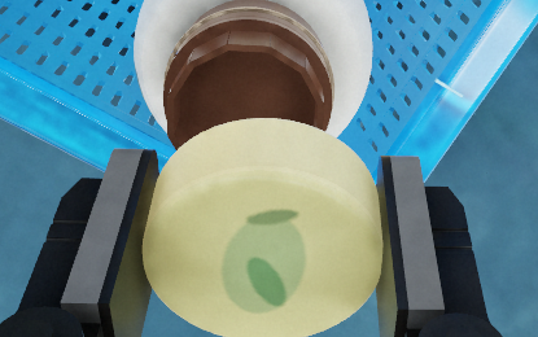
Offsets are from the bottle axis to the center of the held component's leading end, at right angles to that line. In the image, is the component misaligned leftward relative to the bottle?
No

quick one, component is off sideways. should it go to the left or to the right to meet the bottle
to the left

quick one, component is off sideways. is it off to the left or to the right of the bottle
to the right

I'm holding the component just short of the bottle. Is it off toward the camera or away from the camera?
It's off away from the camera.

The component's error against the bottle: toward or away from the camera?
Away

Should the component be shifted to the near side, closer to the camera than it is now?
Yes

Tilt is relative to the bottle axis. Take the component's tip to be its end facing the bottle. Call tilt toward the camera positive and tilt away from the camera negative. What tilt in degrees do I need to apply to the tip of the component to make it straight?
-16°

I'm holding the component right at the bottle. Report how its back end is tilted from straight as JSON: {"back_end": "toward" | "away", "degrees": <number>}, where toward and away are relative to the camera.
{"back_end": "away", "degrees": 16}
